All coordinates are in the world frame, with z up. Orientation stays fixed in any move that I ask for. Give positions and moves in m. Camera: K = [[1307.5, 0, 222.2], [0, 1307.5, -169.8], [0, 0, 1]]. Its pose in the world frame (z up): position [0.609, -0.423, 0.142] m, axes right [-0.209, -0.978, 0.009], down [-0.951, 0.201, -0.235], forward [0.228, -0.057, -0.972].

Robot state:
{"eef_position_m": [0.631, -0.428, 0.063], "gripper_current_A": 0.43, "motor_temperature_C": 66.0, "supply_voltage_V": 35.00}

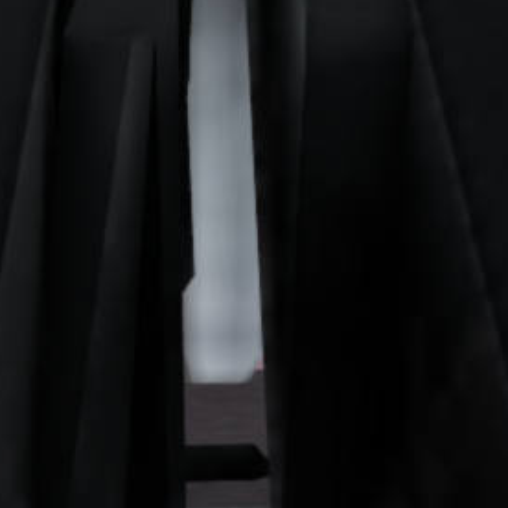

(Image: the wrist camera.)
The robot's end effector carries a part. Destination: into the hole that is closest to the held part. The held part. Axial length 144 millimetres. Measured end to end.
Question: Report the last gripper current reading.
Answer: 0.43 A
